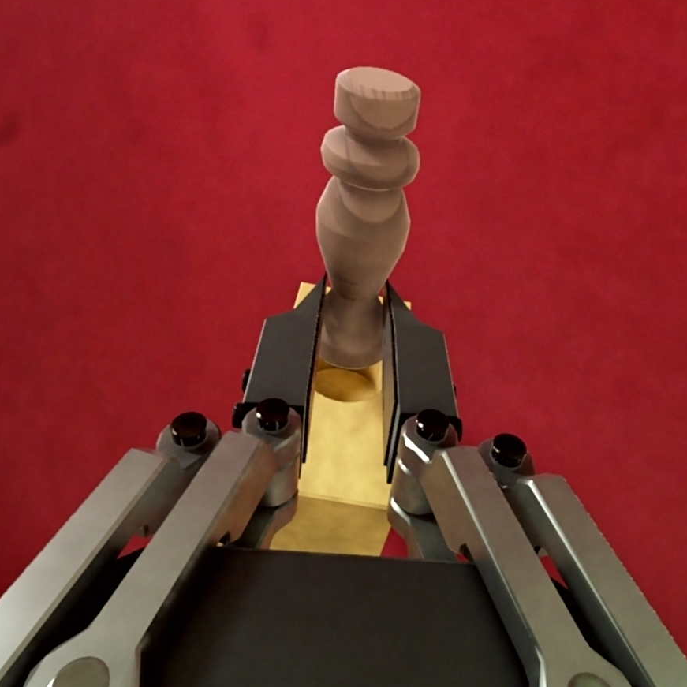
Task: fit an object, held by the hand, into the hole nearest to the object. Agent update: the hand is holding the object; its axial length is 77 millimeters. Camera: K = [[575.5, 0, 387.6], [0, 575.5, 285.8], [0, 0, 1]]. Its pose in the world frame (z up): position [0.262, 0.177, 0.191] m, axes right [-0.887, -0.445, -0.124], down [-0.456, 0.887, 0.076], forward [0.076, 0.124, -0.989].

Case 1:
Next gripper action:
Move the object 3.4 mm away from the camera. Then push it straight in.
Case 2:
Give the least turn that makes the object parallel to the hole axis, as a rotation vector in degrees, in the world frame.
[-1, -1, -1]
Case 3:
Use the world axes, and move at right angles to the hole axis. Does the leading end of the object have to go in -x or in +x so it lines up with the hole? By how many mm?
0.5 mm +x
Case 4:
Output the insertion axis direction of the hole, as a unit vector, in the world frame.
[-0.13, 0.82, -0.56]
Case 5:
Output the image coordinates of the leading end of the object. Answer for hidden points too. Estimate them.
(348, 345)
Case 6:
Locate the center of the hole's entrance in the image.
(344, 370)
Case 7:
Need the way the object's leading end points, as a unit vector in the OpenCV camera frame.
[-0.17, 0.76, 0.63]
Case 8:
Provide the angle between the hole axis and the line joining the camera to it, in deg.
40
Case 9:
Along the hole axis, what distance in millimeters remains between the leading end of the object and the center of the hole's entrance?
15.3 mm
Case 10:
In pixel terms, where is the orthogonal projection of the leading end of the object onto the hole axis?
(351, 337)
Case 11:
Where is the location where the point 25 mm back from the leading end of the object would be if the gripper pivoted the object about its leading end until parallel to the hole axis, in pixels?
(360, 280)
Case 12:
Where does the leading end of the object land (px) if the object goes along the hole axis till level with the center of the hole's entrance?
(341, 378)
